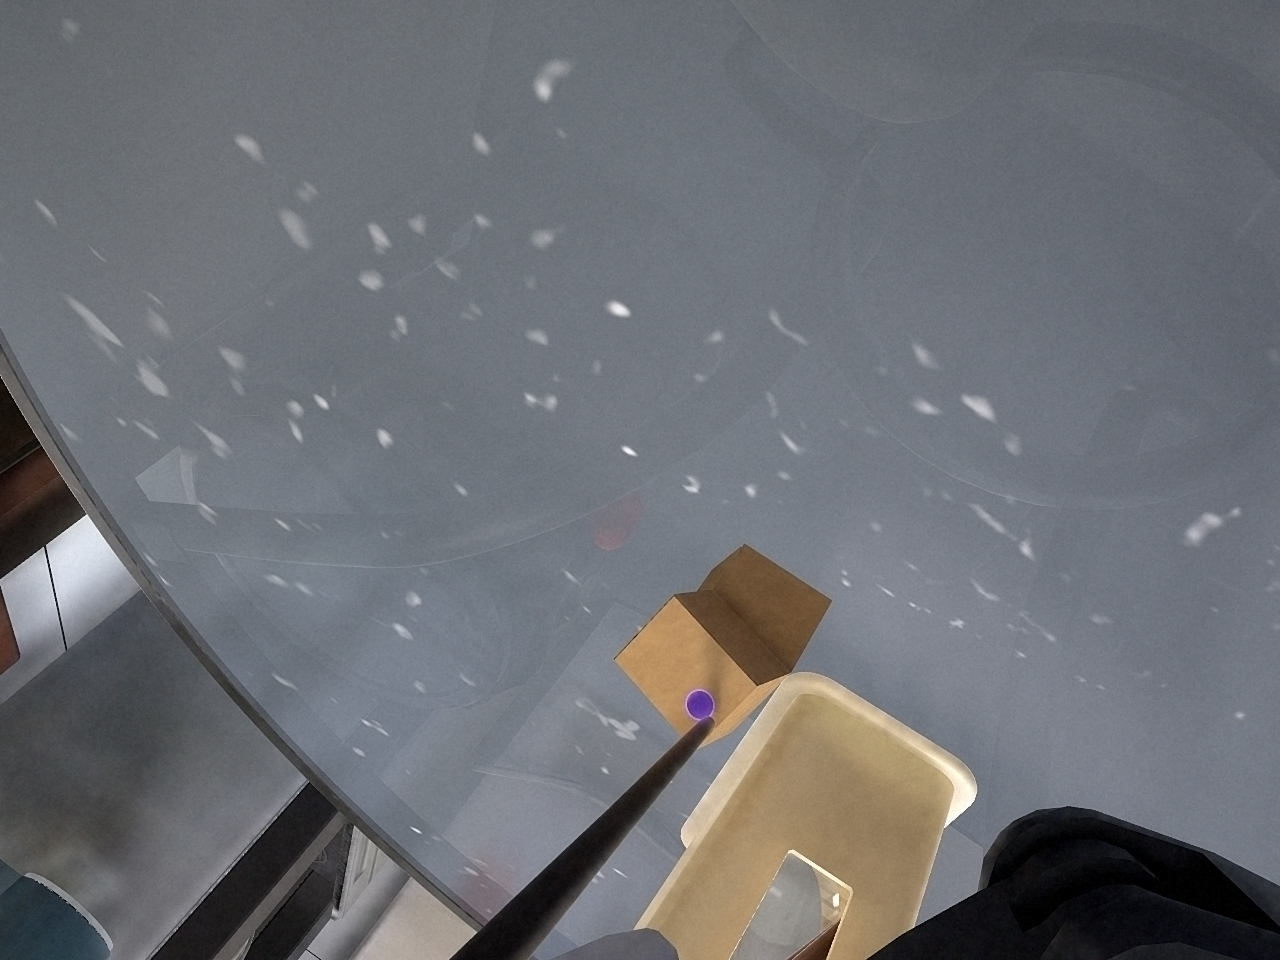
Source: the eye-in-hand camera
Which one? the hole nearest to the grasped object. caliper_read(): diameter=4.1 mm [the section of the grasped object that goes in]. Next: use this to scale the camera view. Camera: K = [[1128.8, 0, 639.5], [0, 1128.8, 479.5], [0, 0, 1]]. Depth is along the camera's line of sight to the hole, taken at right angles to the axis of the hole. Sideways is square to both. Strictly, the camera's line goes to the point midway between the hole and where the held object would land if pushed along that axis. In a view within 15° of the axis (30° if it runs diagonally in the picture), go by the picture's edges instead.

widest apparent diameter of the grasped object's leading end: 16 px
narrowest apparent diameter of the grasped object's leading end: 14 px
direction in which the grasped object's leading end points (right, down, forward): [0.28, -0.03, 0.96]
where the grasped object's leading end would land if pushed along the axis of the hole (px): x=712, y=720
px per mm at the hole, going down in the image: 4.2
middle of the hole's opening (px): x=699, y=704
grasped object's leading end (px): x=708, y=722
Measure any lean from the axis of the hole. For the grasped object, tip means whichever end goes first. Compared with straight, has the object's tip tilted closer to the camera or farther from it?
Farther from the camera.
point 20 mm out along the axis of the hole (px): x=669, y=716
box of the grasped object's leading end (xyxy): [700, 715, 715, 730]
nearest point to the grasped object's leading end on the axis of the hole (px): x=696, y=706
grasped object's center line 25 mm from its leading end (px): x=683, y=750
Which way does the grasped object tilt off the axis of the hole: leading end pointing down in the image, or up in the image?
up
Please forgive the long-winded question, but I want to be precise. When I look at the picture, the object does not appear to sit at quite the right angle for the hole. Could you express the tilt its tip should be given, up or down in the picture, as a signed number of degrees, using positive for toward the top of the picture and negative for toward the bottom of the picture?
-7°
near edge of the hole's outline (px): x=711, y=699
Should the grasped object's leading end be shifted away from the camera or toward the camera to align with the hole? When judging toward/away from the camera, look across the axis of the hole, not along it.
away
